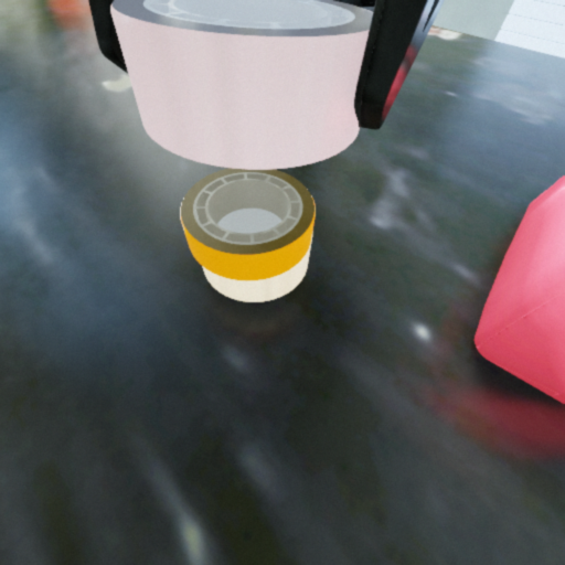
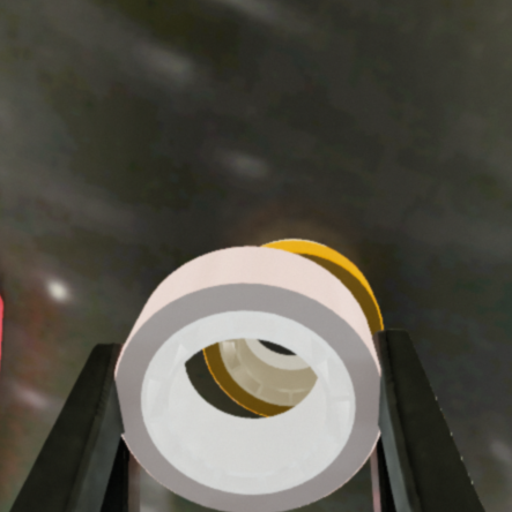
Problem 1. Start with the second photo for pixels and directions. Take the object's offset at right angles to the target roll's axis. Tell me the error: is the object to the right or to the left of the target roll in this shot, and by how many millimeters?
To the left, 7.8 millimeters
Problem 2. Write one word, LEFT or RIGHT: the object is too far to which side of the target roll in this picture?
LEFT
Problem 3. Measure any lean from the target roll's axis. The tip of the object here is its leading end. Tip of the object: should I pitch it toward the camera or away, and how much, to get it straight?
Away, 5.0°
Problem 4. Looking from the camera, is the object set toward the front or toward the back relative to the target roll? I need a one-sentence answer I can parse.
It is set toward the front.
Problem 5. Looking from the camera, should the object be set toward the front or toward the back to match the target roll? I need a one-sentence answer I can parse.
It should be set toward the back.
